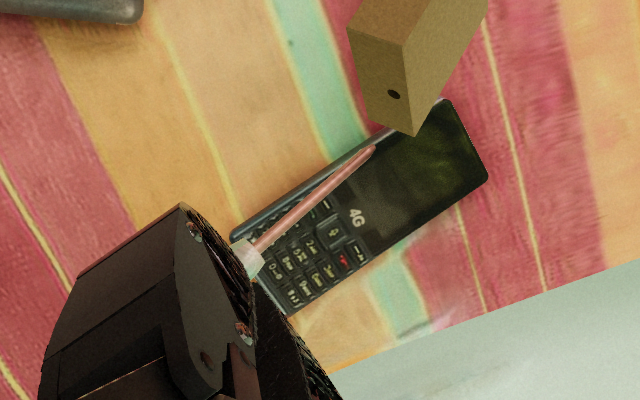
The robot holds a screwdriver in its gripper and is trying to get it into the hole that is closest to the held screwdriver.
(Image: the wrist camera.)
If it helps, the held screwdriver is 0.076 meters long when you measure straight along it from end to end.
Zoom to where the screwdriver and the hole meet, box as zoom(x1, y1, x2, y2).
zoom(260, 50, 460, 250)
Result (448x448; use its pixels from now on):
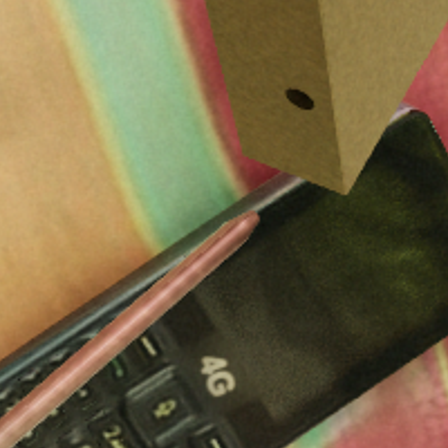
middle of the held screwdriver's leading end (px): (254, 215)
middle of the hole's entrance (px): (299, 99)
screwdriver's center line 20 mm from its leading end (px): (155, 302)
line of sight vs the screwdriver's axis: 67°
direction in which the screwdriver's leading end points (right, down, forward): [0.72, -0.63, 0.28]
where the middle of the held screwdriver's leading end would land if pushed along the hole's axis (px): (320, 105)
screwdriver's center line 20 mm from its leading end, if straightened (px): (187, 328)
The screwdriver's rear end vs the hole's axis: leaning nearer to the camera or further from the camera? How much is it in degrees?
1° nearer
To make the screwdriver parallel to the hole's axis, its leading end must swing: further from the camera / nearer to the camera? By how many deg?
1° nearer
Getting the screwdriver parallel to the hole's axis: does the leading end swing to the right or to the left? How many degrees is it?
17° left
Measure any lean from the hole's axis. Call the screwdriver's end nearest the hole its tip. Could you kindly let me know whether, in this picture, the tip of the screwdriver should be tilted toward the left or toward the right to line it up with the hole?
The tip should be tilted toward the left.
